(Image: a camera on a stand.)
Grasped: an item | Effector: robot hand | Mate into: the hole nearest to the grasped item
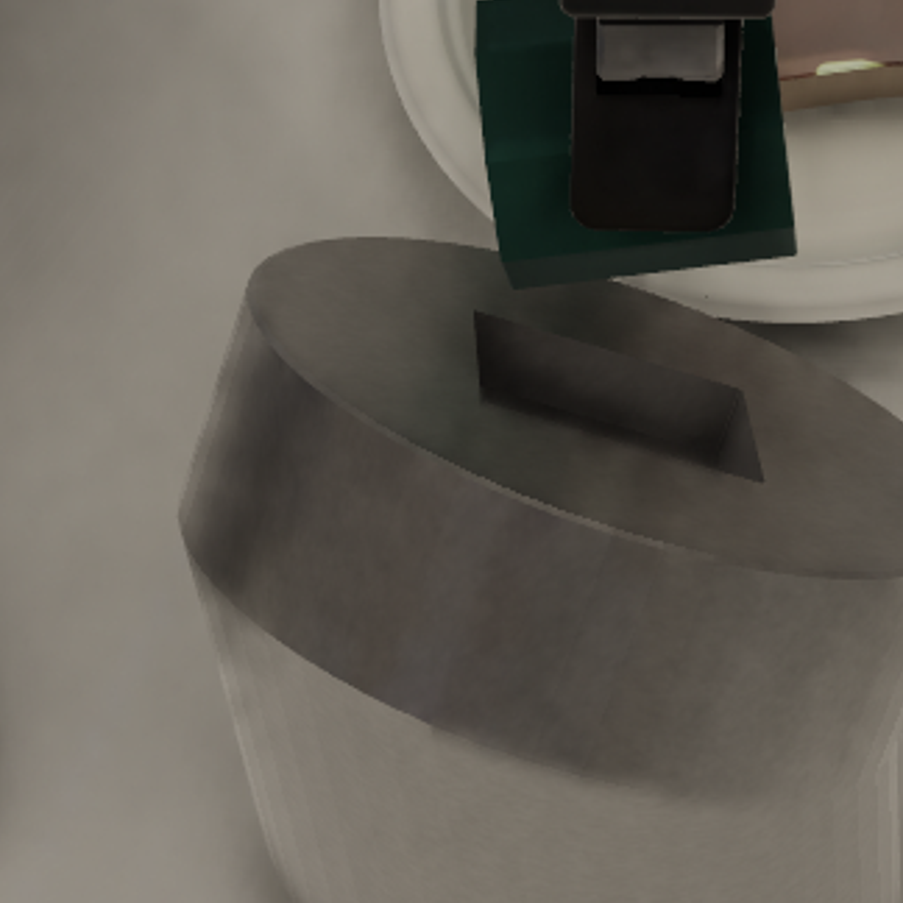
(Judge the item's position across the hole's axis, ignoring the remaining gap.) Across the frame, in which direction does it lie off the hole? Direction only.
left

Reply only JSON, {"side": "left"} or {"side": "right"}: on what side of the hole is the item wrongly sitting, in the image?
{"side": "left"}

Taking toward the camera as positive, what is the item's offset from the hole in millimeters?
-2.9 mm

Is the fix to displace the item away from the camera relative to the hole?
No

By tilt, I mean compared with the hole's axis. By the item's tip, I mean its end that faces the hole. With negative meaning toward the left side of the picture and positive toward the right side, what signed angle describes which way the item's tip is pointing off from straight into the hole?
+23°

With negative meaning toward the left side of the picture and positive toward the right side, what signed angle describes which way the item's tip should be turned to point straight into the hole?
-23°

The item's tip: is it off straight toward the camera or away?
Away, by 17°.

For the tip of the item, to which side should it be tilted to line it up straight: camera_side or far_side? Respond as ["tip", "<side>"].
["tip", "camera_side"]
